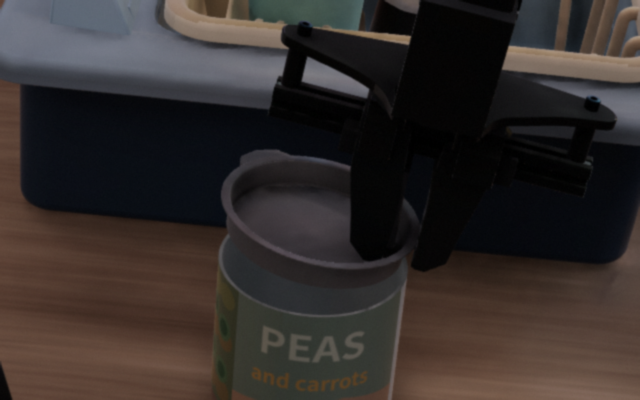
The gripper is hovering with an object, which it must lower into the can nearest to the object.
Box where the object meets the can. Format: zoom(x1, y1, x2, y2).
zoom(150, 50, 490, 390)
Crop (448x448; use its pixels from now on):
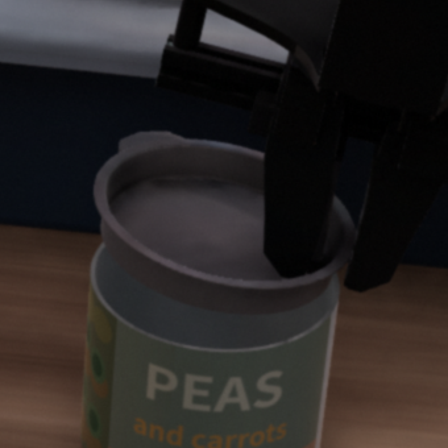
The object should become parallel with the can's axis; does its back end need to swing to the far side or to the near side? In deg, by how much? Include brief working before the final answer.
If it were straight, the object would be seen about 56° from end-on
It's seen about 58° from end-on
Its back end leans 58 - 56 = 2° to the far side, so its lower end points to the near side
So: 2° to the near side
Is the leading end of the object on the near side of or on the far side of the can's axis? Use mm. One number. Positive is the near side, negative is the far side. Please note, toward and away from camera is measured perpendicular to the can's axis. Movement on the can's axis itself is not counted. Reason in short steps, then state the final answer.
Lower end at (217, 245), can at (215, 277)
Gap along the axis ≈ 9.7 mm
Pushed straight in, it lands at (214, 277)
Its miss has a component of 0.3 px to the far side
Scale that way ≈ 2.25 px/mm
Offset = 0.3 / 2.25 = 0.1 mm
So: -0.1
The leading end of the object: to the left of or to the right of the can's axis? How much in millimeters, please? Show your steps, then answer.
Lower end at (217, 245), can at (215, 277)
Gap along the axis ≈ 9.7 mm
Pushed straight in, it lands at (214, 277)
Its miss has a component of 0.7 px left
Scale that way ≈ 3.97 px/mm
Offset = 0.7 / 3.97 = 0.2 mm
So: 0.2 mm left
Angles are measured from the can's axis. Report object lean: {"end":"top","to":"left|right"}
{"end":"top","to":"right"}
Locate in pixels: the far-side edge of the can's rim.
(221, 211)
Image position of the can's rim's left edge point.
(94, 266)
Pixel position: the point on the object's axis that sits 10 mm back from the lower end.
(225, 211)
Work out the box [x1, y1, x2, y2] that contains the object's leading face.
[100, 180, 332, 315]
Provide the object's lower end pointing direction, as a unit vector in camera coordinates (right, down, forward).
[-0.20, 0.84, 0.51]
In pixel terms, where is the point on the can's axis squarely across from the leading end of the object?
(218, 245)
